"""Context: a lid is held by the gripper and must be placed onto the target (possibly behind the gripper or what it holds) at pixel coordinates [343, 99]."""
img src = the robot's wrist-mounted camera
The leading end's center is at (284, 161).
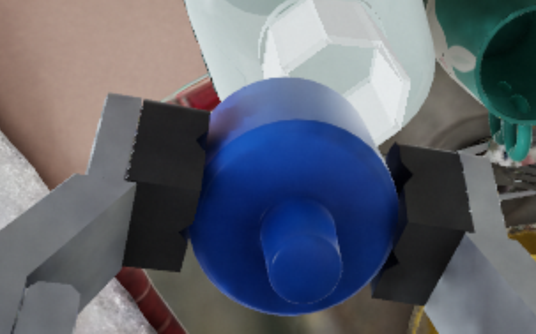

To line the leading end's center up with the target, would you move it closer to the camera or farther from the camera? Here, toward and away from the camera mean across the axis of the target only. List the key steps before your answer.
Leading end at (284, 161), target at (343, 99)
Gap along the axis ≈ 5.5 mm
Pushed straight on, it lands at (280, 145)
Its miss has a component of 25.4 px farther from the camera
Scale that way ≈ 5.31 px/mm
Offset = 25.4 / 5.31 = 4.8 mm
Answer: Closer
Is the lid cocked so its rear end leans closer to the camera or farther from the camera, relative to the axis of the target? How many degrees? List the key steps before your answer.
If it were straight, the lid would be seen about 30° from end-on
It's seen about 21° from end-on
Its rear end leans 30 - 21 = 9° closer to the camera, so its leading end points farther from the camera
Answer: 9° closer
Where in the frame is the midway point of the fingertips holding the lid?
(293, 148)
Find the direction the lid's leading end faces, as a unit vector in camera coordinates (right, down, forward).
[-0.14, -0.23, 0.96]
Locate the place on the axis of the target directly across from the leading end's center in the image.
(348, 114)
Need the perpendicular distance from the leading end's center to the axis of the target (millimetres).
13.1
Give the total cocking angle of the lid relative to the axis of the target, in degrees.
9
